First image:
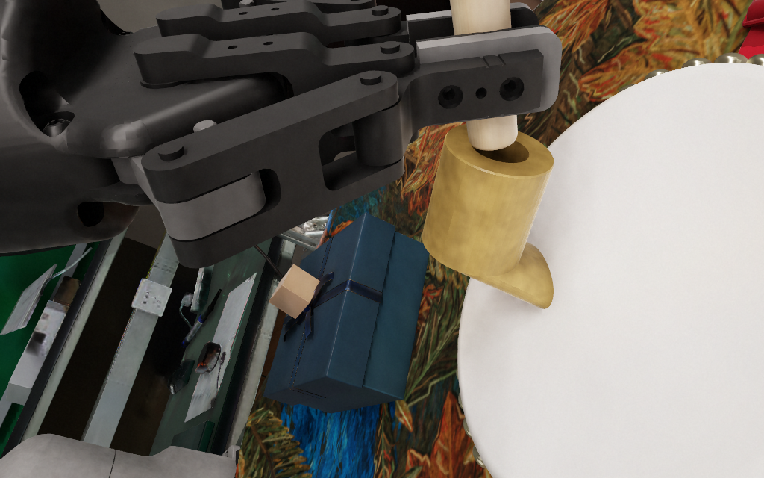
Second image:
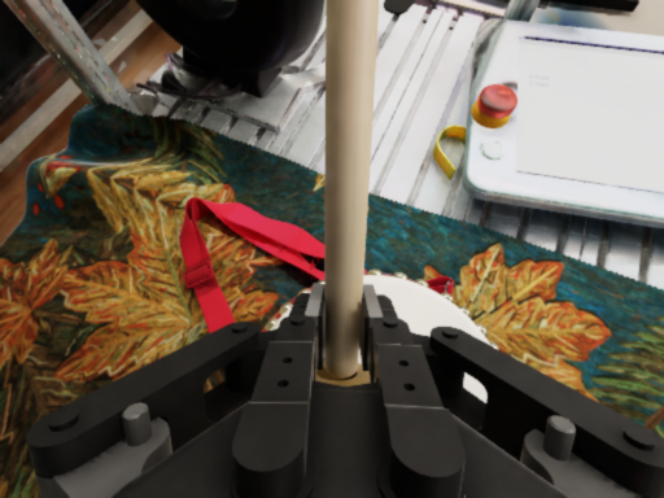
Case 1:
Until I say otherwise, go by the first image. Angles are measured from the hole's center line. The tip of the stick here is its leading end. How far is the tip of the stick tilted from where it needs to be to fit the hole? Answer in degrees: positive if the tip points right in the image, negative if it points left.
+18.5°
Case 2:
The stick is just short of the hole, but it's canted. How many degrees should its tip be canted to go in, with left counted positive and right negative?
+18.5°
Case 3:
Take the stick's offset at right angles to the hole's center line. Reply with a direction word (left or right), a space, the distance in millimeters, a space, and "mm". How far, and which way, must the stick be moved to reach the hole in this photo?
right 2.7 mm
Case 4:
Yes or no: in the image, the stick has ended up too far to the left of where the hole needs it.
Yes
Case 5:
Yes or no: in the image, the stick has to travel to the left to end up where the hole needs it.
No
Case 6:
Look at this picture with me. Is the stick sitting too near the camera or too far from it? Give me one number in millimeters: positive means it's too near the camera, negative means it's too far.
+3.1 mm
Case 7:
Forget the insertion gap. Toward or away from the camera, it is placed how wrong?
Too much toward the camera
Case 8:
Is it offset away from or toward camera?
Toward
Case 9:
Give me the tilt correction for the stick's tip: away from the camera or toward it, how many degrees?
Toward the camera, 7.9°
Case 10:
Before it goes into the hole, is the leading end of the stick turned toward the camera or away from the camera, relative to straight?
away
